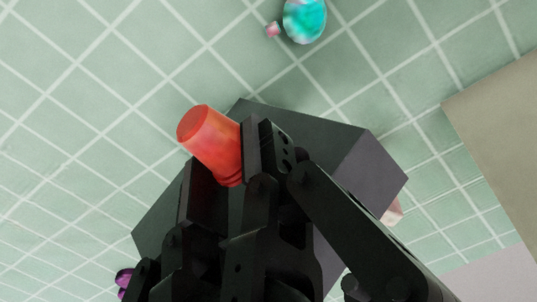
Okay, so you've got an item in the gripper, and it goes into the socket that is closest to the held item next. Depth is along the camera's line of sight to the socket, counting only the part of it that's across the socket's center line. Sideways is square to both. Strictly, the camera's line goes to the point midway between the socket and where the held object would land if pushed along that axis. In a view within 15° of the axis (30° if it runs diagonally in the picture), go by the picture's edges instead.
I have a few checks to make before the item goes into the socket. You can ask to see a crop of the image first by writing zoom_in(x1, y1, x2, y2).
zoom_in(150, 80, 350, 280)
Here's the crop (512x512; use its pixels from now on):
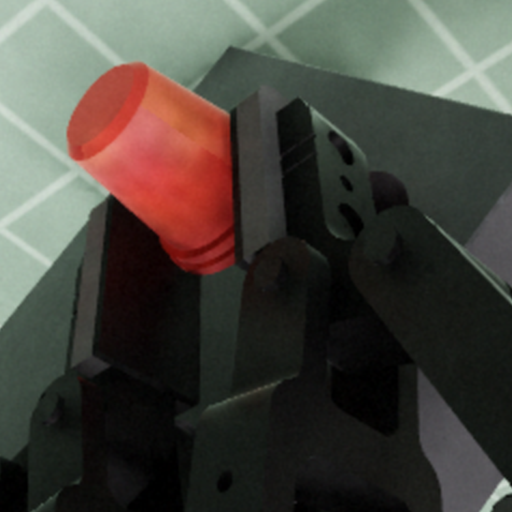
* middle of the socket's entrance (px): (342, 236)
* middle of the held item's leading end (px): (232, 201)
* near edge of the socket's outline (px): (380, 267)
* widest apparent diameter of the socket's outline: 162 px
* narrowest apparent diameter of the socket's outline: 91 px
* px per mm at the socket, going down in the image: 5.2
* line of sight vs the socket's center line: 56°
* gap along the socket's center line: 22 mm
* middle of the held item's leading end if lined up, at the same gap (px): (267, 169)
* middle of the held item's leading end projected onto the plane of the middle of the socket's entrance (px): (308, 266)
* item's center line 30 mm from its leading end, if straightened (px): (110, 97)
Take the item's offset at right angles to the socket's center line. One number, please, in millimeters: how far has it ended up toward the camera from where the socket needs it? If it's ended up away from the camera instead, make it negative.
-2 mm
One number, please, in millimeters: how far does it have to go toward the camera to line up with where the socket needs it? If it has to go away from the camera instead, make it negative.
+2 mm
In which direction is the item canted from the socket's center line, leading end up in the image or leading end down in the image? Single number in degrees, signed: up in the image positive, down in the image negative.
4
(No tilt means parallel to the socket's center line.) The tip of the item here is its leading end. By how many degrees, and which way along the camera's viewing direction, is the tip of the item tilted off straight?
4° away from the camera
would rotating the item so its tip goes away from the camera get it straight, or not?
no
